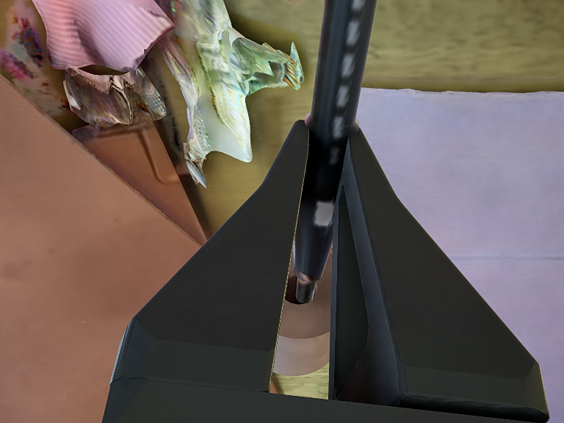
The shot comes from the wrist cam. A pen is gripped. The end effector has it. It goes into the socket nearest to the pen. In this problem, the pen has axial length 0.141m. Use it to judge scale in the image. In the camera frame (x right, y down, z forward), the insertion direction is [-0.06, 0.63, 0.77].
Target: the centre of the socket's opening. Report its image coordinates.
[297, 287]

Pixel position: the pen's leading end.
[304, 296]

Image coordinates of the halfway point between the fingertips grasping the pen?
[324, 139]

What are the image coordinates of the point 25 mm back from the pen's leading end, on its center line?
[313, 239]

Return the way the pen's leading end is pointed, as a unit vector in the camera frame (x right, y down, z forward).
[-0.07, 0.76, 0.65]

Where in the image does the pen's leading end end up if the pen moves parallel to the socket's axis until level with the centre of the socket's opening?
[303, 304]

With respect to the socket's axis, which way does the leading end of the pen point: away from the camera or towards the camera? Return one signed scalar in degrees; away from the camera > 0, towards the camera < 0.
-10

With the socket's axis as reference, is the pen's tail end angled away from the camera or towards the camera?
Away

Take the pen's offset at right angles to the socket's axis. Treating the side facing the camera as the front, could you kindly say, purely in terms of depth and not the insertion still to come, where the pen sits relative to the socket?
In front of it
